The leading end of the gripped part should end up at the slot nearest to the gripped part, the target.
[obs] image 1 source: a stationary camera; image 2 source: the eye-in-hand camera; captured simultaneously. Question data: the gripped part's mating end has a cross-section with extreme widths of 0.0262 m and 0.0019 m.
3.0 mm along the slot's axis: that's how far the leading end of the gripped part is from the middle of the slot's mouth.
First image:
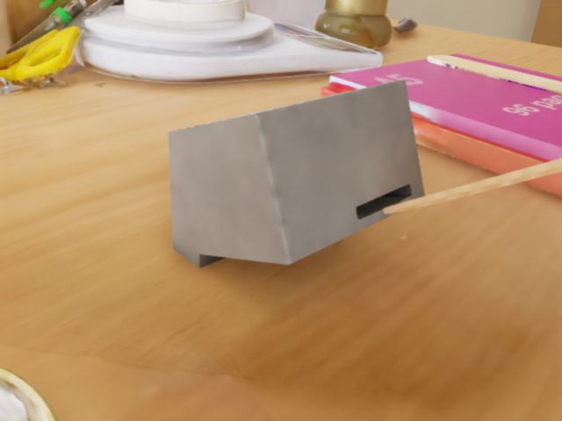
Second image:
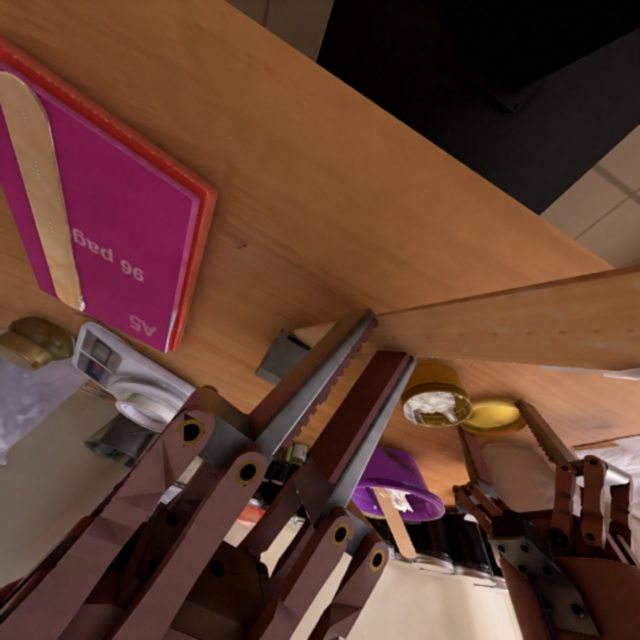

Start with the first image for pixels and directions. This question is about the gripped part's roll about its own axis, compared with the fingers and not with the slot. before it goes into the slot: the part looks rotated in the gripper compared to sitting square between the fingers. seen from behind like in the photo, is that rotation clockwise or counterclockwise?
counterclockwise
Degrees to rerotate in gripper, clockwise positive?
+3°
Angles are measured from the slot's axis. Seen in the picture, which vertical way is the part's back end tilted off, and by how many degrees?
Up, 11°
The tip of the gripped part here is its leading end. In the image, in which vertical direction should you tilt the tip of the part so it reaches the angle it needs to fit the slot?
Up
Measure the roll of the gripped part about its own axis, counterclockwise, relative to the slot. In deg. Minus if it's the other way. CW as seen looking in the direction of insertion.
-9
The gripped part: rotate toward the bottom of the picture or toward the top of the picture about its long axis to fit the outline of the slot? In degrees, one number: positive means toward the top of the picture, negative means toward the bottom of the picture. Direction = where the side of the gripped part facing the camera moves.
-9
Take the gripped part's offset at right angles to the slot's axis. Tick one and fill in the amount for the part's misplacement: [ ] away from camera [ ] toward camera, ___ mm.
Away from camera, 2.7 mm
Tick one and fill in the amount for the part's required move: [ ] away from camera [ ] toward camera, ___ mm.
Toward camera, 2.7 mm
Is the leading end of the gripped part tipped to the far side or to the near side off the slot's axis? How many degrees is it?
Far side, 12°
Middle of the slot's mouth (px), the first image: [385, 201]
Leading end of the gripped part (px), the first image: [398, 209]
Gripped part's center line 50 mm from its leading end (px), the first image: [534, 172]
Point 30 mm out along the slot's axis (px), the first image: [470, 200]
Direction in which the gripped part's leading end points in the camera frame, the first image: [-0.47, 0.18, 0.86]
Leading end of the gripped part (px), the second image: [301, 339]
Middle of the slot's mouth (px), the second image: [300, 344]
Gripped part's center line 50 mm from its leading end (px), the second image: [324, 339]
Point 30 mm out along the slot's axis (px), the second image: [311, 334]
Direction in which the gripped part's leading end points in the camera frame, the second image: [-0.42, 0.09, 0.90]
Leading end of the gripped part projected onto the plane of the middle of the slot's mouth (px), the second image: [300, 340]
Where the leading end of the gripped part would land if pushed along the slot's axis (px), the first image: [390, 209]
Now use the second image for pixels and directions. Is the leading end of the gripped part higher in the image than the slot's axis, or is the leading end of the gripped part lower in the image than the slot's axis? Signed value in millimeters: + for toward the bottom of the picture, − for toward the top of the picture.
-3.7
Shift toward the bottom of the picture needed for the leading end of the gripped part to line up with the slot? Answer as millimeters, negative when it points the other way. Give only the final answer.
3.7
